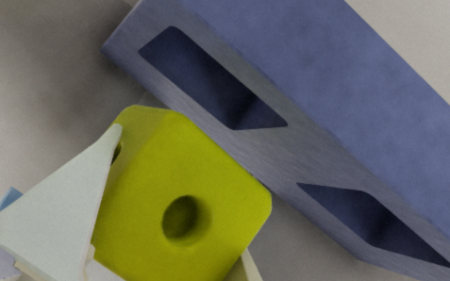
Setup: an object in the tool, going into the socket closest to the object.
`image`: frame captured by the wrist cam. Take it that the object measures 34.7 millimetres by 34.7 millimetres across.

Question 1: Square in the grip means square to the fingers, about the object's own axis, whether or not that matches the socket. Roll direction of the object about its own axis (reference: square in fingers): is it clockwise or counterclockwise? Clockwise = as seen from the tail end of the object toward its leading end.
clockwise
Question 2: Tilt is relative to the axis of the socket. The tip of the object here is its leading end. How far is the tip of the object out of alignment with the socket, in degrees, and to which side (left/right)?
2 degrees, right
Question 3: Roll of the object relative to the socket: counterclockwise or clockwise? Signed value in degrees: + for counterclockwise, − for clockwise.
-9
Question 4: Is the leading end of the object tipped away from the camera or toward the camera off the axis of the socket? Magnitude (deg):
toward, 1 degree
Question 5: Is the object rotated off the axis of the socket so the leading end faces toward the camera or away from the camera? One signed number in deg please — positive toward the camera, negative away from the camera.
+1
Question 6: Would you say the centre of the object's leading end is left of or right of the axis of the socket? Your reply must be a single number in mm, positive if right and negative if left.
+8
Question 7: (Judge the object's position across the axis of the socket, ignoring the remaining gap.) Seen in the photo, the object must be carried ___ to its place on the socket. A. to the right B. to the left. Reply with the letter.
B
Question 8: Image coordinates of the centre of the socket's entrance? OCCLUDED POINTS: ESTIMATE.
(206, 85)
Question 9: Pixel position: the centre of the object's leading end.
(201, 147)
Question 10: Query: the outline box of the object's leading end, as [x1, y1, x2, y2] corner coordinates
[129, 100, 283, 200]
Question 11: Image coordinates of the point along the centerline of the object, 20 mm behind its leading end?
(151, 212)
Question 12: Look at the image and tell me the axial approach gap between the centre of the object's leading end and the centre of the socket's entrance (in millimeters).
14 mm
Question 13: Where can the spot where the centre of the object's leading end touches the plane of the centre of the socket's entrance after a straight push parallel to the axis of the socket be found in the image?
(232, 103)
